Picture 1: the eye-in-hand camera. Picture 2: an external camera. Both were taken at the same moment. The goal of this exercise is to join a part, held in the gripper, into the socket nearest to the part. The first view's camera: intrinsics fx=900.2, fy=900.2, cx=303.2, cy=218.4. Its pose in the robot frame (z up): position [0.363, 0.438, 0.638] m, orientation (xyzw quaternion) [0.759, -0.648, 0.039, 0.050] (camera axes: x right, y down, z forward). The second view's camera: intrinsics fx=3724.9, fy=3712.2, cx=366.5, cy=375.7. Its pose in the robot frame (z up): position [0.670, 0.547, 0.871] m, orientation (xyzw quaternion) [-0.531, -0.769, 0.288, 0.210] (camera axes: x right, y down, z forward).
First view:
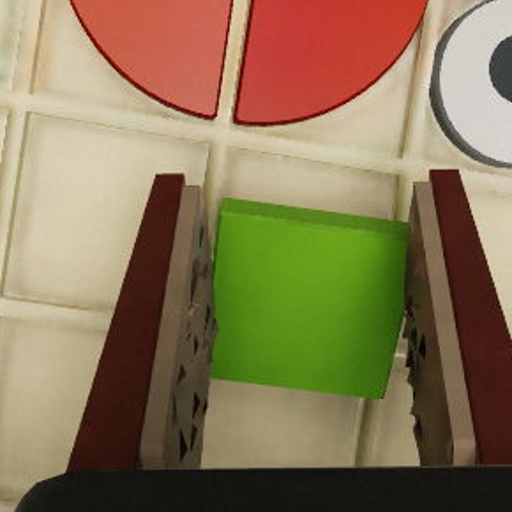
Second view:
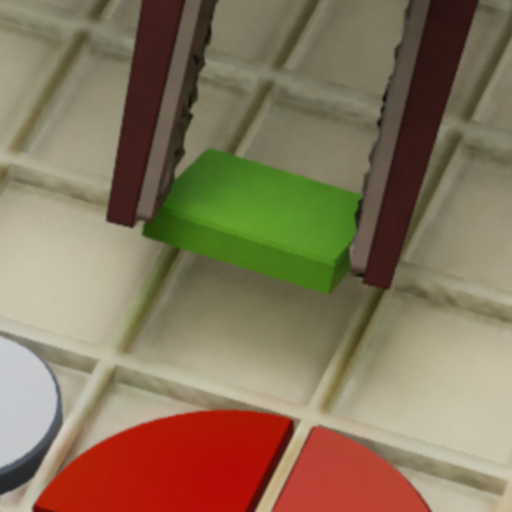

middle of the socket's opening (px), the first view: (300, 250)
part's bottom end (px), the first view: (305, 294)
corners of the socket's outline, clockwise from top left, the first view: (225, 144), (401, 174), (372, 353), (196, 328)
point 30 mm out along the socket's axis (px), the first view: (331, 266)
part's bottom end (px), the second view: (263, 234)
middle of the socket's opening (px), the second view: (252, 309)
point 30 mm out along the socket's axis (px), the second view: (251, 149)
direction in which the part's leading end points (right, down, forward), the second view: [-0.22, 0.89, 0.40]
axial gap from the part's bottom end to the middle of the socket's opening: 9 mm
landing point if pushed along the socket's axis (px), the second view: (263, 280)
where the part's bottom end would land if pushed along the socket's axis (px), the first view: (298, 287)

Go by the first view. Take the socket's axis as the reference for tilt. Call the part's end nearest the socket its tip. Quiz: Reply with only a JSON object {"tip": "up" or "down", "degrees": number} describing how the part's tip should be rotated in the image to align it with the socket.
{"tip": "down", "degrees": 25.5}

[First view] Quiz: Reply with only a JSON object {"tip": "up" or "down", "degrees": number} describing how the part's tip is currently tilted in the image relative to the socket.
{"tip": "up", "degrees": 25.5}

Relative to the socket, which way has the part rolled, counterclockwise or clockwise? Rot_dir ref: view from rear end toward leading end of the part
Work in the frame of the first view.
counterclockwise

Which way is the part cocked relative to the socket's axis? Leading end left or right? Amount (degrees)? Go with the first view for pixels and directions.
right, 6.9°

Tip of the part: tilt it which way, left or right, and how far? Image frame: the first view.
6.9° to the left

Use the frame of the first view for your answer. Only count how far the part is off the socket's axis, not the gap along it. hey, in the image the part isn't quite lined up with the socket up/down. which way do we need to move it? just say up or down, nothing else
up

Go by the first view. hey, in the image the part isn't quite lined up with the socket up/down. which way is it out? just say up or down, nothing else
down

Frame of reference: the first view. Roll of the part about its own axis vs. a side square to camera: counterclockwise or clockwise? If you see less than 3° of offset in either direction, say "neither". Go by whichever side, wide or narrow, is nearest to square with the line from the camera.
clockwise

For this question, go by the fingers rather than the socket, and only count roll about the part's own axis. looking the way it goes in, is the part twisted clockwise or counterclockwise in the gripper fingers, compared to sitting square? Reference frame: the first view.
clockwise

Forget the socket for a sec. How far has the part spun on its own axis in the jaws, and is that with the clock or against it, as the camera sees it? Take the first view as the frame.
9.7 degrees with the clock

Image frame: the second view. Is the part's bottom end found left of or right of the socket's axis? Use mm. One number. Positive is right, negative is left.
1

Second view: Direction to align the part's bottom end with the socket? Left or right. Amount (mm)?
left, 1 mm

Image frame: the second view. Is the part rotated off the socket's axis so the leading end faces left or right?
left

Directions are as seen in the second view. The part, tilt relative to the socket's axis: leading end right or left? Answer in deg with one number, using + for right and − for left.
-12.2
